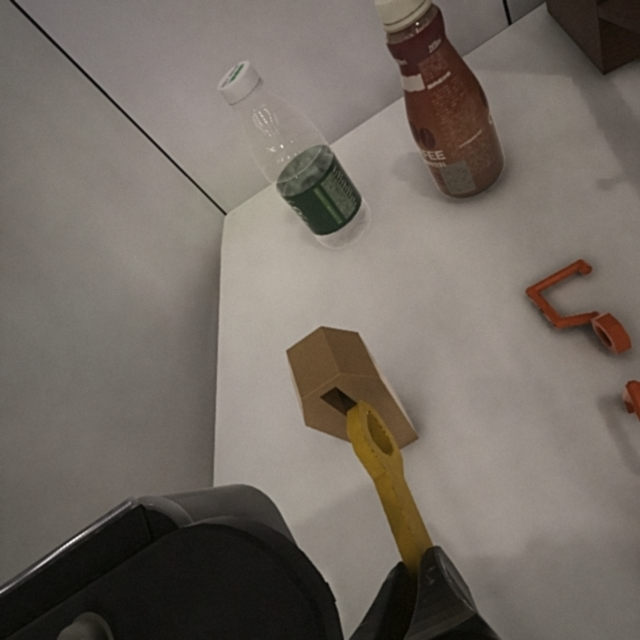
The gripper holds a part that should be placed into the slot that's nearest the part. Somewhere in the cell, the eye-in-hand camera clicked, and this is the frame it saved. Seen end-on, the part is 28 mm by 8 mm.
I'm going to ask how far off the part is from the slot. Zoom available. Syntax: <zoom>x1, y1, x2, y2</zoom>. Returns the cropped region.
<zoom>220, 360, 500, 640</zoom>
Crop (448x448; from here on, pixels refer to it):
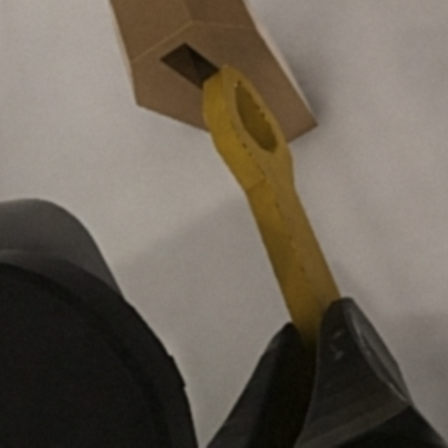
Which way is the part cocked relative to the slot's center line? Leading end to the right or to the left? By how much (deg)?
1° right
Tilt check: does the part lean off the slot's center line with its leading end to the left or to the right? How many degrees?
1° right
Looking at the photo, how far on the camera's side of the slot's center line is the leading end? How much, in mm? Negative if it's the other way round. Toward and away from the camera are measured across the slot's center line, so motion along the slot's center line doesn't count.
+7.1
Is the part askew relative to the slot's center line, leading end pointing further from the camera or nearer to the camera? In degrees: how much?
3° further
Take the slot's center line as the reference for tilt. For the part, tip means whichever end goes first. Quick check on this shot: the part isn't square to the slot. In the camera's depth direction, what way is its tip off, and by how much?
Away from the camera, 3°
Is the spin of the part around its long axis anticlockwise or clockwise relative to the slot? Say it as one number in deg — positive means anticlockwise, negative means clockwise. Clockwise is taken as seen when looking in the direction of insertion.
+10
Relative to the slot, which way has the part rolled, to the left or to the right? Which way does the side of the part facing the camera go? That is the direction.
Left
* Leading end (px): (223, 74)
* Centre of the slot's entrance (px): (195, 68)
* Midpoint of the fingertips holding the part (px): (332, 347)
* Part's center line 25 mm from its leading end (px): (250, 140)
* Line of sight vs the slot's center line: 56°
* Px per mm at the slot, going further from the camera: 1.7
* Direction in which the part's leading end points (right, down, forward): [-0.24, -0.64, 0.73]
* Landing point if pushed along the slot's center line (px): (213, 48)
